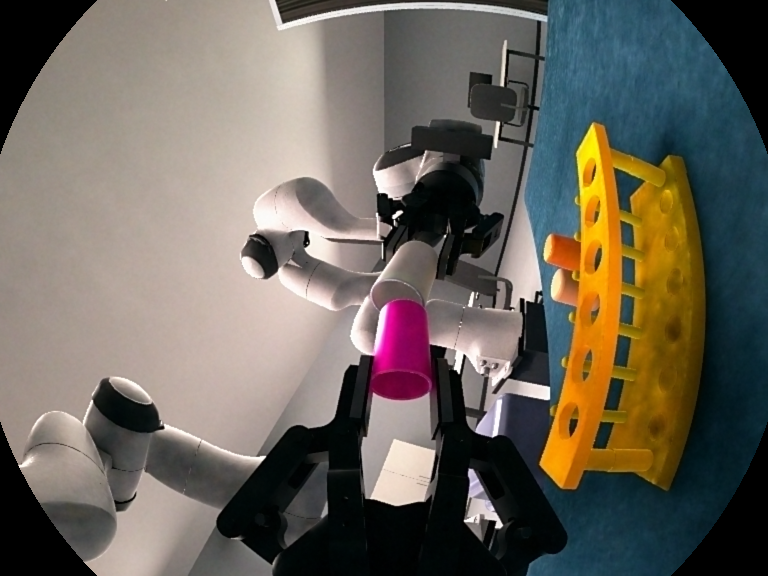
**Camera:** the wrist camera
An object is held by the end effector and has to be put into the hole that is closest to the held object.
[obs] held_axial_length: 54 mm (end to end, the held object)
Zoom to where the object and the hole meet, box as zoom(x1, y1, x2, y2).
zoom(310, 230, 480, 400)
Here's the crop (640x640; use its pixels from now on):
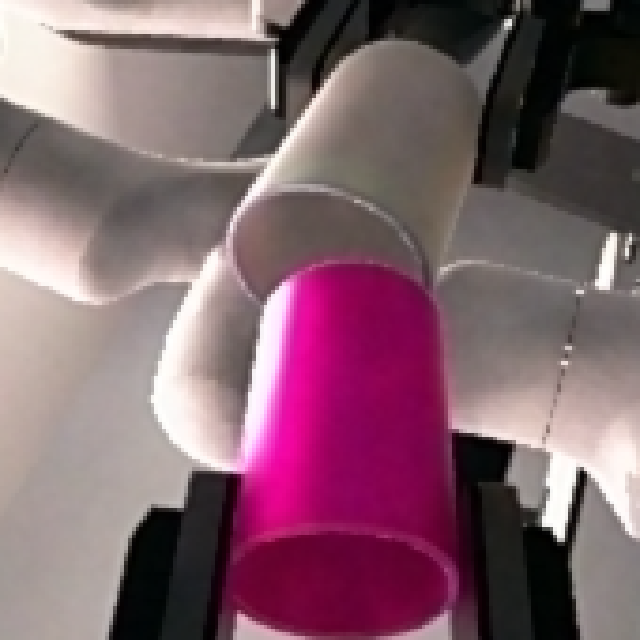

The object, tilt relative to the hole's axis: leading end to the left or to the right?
Left

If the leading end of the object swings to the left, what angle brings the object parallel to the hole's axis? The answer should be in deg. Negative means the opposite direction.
-15

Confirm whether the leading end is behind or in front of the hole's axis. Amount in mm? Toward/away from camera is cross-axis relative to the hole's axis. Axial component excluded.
Behind, 3.1 mm

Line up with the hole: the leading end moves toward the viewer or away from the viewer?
Toward

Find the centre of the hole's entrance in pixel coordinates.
[327, 270]

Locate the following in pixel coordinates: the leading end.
[353, 313]

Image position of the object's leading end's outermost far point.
[330, 364]

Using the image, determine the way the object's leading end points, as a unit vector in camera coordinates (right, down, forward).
[0.07, -0.65, 0.75]

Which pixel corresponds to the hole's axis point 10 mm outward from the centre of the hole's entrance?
[308, 310]

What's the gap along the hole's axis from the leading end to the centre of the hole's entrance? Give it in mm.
3.8 mm

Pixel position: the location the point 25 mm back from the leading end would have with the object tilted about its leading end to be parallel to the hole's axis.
[306, 424]

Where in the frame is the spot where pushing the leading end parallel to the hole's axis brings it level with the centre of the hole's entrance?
[359, 298]
